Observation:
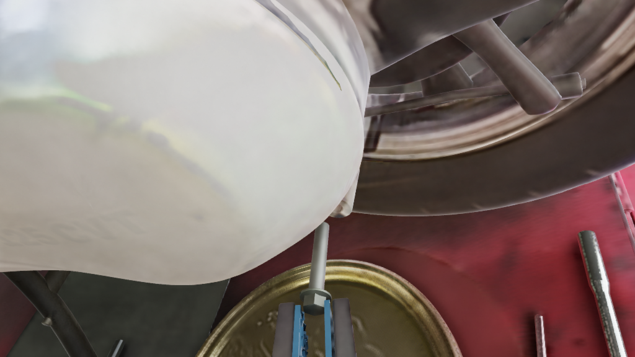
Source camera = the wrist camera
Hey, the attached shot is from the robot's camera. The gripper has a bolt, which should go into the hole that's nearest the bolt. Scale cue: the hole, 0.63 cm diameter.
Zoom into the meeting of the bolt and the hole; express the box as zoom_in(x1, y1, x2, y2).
zoom_in(270, 160, 400, 290)
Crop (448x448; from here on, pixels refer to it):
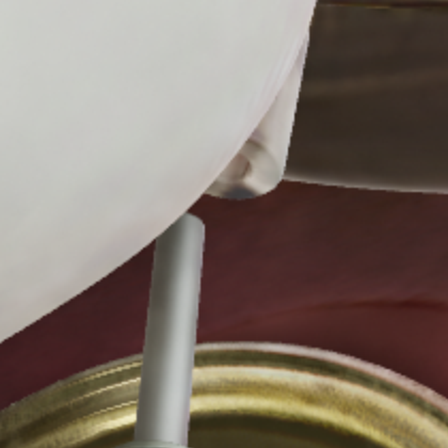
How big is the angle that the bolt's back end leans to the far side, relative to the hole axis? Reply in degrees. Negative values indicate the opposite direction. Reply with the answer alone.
-4.0
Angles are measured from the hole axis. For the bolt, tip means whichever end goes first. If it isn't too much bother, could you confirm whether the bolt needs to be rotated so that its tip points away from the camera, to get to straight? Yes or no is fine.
No
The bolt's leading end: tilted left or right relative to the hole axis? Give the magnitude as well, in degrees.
Left, 5.4 degrees
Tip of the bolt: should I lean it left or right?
Right.
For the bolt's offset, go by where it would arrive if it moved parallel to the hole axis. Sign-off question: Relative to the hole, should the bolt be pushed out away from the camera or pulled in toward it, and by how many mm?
Out away from the camera, 2.1 mm
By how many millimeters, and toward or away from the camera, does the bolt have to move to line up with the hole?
2.1 mm away from the camera.
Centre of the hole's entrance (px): [225, 166]
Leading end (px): [181, 223]
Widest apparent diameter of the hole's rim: 49 px
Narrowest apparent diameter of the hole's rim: 29 px
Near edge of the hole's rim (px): [229, 151]
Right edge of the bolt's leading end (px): [205, 227]
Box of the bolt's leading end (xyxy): [157, 209, 205, 238]
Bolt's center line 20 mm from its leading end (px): [168, 359]
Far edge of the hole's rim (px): [222, 181]
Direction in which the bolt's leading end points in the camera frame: [0.08, -0.71, 0.70]
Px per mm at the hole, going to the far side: 4.6
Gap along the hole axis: 11.8 mm
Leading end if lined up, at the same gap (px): [210, 240]
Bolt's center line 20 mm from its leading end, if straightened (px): [151, 362]
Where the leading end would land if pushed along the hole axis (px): [197, 150]
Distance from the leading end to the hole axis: 4.6 mm
